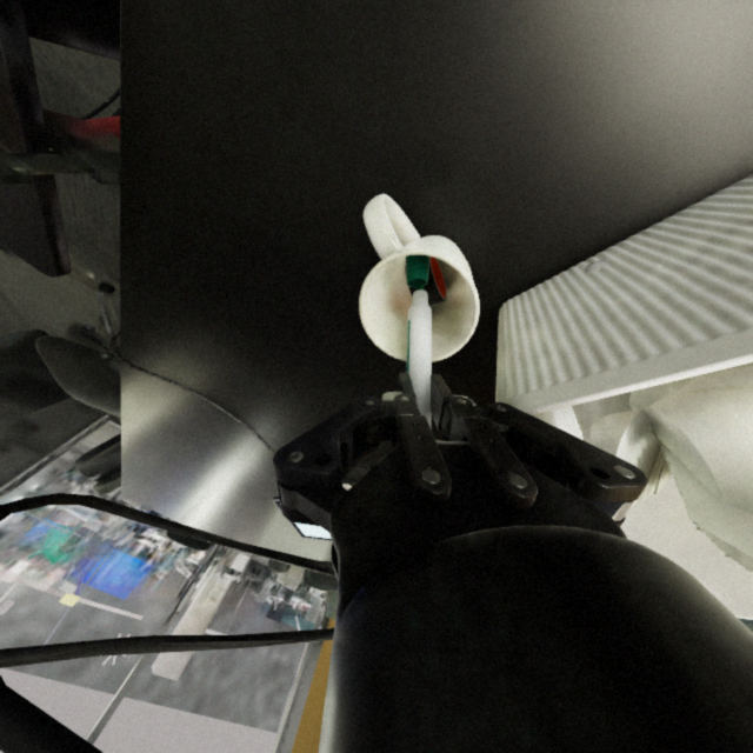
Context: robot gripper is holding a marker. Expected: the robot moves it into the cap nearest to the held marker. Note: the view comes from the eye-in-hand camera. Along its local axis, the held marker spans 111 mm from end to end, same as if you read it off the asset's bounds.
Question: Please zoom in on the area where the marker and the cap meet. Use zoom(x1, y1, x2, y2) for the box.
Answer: zoom(350, 250, 470, 370)
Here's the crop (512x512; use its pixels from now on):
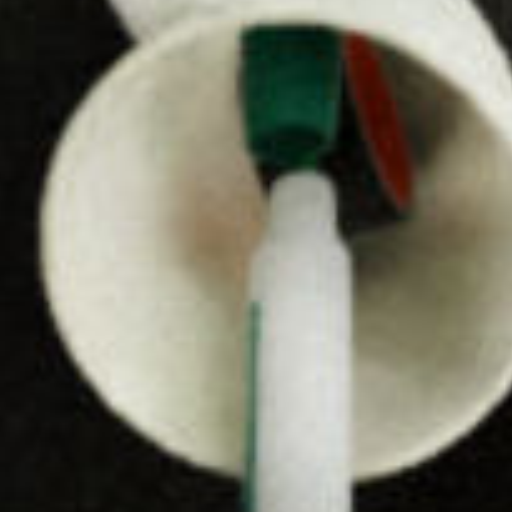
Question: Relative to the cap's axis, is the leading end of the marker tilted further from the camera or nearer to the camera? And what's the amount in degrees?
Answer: 6° further
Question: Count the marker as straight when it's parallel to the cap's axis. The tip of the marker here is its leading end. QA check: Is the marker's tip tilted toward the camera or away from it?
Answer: The tip is tilted 6° away from the camera.
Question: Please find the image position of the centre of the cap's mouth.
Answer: (289, 143)
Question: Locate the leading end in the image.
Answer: (302, 153)
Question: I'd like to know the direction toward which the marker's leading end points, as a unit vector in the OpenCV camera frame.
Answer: [0.06, -0.97, 0.22]
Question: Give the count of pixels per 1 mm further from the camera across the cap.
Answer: 2.7
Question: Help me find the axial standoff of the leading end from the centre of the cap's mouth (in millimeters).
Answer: 3
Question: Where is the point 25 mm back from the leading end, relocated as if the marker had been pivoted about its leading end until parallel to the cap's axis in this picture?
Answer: (298, 284)
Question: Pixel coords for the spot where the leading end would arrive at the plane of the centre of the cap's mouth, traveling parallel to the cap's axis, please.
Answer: (303, 137)
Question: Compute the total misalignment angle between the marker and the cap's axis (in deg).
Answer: 6
